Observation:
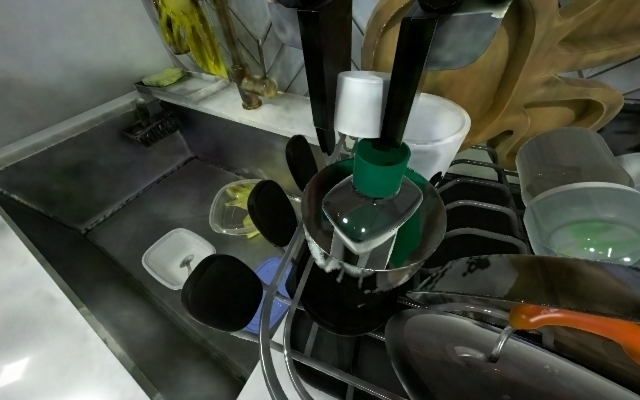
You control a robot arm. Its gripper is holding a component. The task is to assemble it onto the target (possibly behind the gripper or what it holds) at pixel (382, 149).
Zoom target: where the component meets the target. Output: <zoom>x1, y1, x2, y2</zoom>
<zoom>290, 60, 420, 190</zoom>
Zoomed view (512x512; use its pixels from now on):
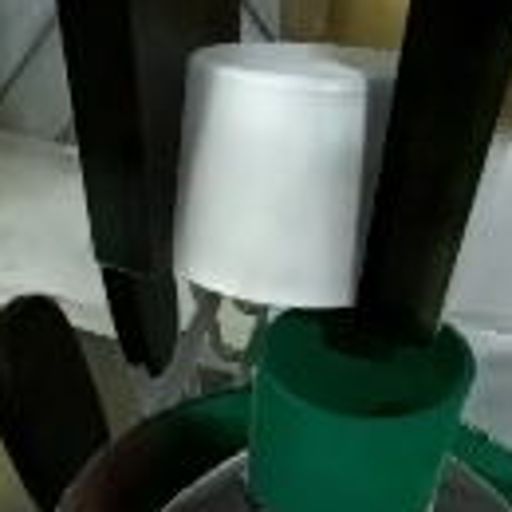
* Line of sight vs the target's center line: 54.3°
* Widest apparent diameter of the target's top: 221 px
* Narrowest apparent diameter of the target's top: 129 px
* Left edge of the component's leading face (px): (173, 251)
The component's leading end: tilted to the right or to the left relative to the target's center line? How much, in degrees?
2.1° left
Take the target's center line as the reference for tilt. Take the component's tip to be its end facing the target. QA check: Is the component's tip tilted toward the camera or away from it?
The tip is tilted 12.6° toward the camera.
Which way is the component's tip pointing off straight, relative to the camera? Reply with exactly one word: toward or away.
toward
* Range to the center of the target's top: 8.2 cm
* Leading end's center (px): (285, 264)
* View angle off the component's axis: 72.0°
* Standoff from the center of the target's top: 2.7 mm
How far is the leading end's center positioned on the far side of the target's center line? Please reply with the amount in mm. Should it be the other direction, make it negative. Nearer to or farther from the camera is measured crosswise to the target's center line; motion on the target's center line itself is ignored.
9.8
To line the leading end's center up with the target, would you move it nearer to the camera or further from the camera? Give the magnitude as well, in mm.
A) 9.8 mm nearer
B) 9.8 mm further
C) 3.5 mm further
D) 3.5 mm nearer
A
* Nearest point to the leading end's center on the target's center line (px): (368, 329)
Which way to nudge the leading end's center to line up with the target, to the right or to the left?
Right
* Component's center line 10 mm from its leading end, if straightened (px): (297, 166)
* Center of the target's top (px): (363, 354)
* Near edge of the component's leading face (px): (274, 306)
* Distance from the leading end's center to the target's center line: 13.1 mm
